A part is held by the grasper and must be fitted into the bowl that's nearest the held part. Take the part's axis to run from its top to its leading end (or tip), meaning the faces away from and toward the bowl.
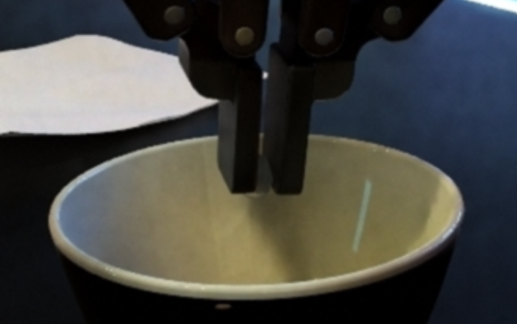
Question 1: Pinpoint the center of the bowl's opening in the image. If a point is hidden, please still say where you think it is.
(252, 199)
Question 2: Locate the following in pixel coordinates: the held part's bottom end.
(253, 179)
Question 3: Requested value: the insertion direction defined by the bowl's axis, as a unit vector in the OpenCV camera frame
[0.07, 0.92, 0.39]
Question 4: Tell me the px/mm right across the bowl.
3.6
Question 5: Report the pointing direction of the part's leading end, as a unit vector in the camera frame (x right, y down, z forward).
[0.02, 0.78, 0.62]
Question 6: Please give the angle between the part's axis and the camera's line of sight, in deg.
54 deg
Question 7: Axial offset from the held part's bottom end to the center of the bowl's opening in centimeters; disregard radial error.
0.57 cm
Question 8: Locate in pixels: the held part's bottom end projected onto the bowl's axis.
(251, 180)
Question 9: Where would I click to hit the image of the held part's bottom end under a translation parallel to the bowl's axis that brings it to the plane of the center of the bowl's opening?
(254, 198)
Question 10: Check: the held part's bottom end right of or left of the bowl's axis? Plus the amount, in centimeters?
Right, 0.04 cm
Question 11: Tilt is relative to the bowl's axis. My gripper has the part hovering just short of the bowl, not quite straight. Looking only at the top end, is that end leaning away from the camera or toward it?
Toward the camera.
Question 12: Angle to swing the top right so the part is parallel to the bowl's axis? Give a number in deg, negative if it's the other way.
-4
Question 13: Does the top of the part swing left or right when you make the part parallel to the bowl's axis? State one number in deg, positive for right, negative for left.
-4
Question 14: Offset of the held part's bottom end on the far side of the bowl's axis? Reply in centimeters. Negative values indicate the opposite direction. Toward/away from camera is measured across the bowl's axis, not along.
+0.07
